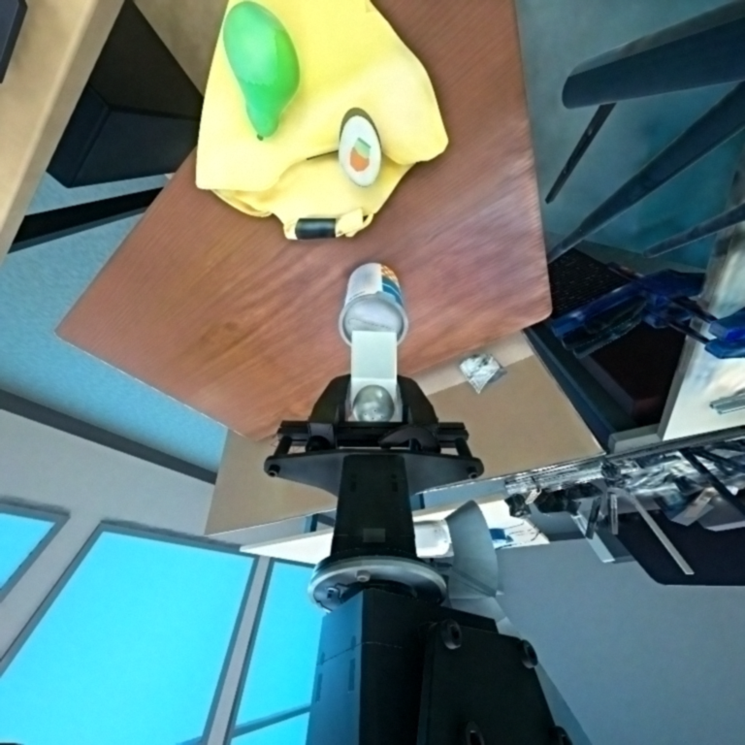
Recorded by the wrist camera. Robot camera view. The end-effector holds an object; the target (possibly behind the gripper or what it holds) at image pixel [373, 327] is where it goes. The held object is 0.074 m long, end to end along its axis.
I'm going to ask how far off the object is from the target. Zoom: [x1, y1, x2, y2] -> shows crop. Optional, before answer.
[270, 230, 500, 460]
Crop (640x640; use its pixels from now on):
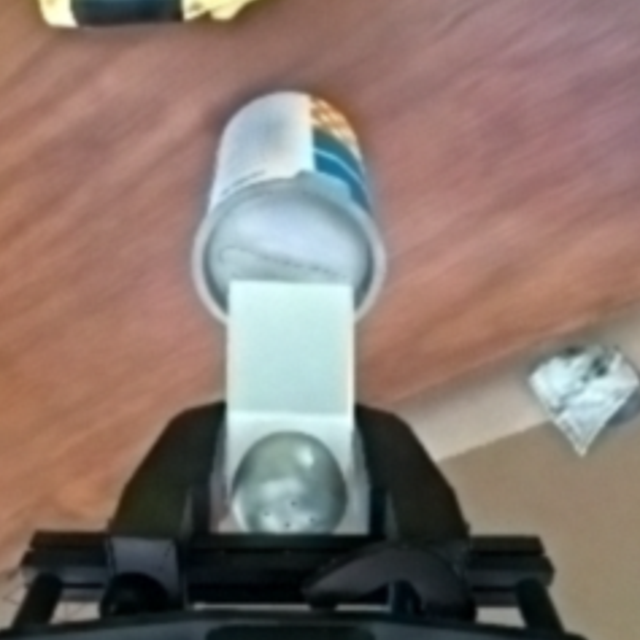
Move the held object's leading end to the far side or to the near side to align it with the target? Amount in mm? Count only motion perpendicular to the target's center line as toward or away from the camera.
Far side, 3.0 mm
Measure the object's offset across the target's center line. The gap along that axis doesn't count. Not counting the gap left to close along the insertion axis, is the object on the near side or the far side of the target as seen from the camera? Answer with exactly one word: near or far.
near
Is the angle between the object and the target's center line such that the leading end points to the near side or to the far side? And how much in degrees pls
Far side, 7°
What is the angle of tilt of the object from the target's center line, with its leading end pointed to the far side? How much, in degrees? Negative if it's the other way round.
+7
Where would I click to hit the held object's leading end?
(288, 335)
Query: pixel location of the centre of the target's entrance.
(288, 271)
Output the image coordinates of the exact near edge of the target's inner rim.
(289, 192)
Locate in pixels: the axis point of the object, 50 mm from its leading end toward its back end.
(288, 448)
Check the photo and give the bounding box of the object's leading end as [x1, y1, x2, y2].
[229, 278, 353, 386]
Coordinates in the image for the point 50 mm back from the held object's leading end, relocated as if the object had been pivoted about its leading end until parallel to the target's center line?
(286, 465)
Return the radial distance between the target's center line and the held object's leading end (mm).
3.0 mm
